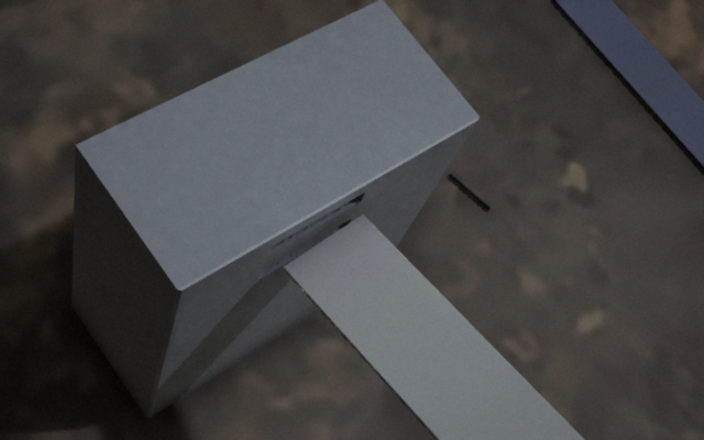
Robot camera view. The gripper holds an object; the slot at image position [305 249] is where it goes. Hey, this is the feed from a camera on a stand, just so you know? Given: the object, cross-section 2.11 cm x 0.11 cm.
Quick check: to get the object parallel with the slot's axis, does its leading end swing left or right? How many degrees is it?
right, 6 degrees

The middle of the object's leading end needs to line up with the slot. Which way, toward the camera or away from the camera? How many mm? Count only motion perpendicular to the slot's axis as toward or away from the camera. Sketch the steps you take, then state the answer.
Leading end at (323, 241), slot at (305, 249)
Gap along the axis ≈ 2.2 mm
Pushed straight in, it lands at (317, 233)
Its miss has a component of 5.6 px toward the camera
Scale that way ≈ 1.15 px/mm
Offset = 5.6 / 1.15 = 4.9 mm
Answer: away, 4.9 mm

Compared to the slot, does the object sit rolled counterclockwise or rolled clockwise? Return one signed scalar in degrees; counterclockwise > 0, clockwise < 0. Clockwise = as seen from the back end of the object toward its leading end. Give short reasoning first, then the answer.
Across its leading end, its midline runs from (283, 268) to (361, 215)
Matched to the slot, that would run from (283, 264) to (361, 219)
So it's rolled about 8° counterclockwise
Answer: +8

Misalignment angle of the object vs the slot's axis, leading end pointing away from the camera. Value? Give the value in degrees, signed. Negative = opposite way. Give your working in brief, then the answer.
If it were straight, the object would be seen about 76° from end-on
It's seen about 62° from end-on
Its back end leans 76 - 62 = 14° toward the camera, so its leading end points away from the camera
Answer: +14

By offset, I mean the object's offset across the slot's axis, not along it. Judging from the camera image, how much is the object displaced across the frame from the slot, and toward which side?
4.0 mm toward the right

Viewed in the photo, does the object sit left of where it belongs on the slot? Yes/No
No
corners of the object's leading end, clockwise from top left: (283, 266), (361, 213), (361, 216), (284, 269)
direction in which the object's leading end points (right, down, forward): [-0.62, -0.63, 0.47]
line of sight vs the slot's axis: 76 degrees
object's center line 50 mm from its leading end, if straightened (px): (471, 437)
